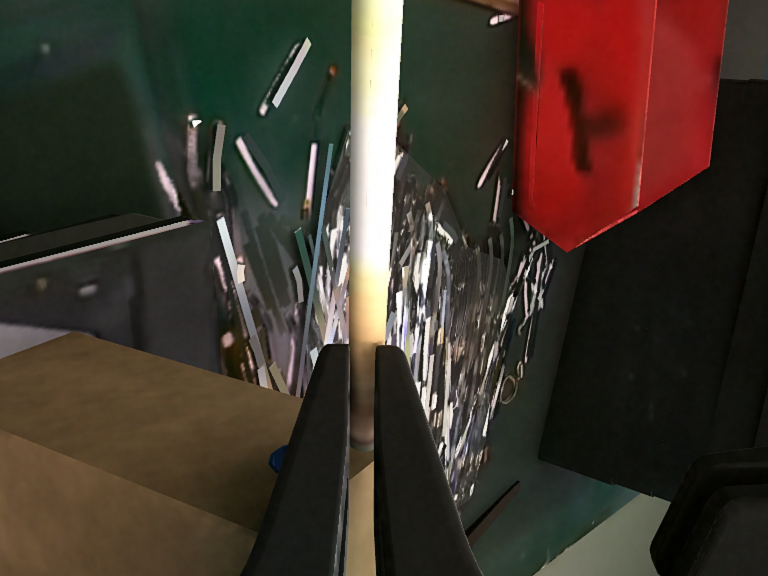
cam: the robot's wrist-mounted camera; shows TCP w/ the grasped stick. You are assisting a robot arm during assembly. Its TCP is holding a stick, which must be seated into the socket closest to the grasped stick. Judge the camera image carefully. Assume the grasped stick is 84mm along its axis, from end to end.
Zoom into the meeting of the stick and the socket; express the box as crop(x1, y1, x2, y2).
crop(190, 260, 490, 560)
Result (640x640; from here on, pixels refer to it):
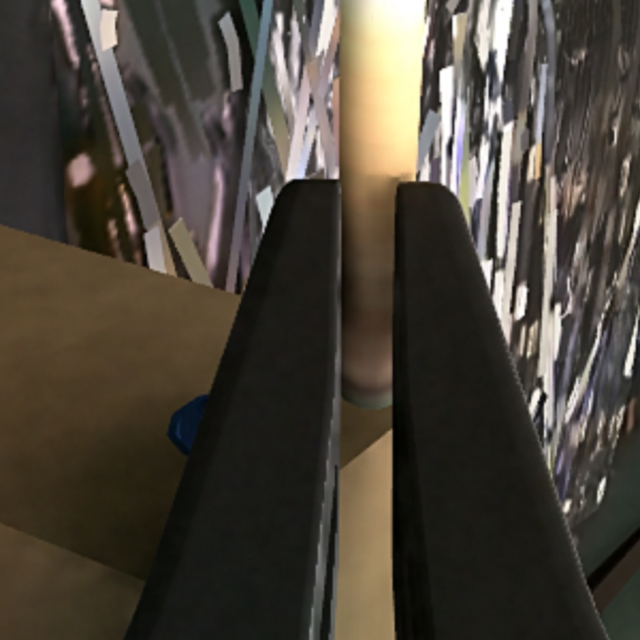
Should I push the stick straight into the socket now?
No. Swing the stick's rear end 25° farther from the camera, pivoting on its leading end. Shift the stick 8.3 mm left. Then slide it straight in.
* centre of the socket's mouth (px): (249, 425)
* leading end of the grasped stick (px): (370, 380)
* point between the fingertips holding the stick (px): (367, 224)
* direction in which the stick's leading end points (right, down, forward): [-0.03, 0.72, 0.69]
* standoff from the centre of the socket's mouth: 3.9 mm
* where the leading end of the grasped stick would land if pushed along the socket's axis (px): (370, 431)
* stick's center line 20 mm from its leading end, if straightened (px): (373, 102)
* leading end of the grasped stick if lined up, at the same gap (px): (248, 375)
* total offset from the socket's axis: 8.4 mm
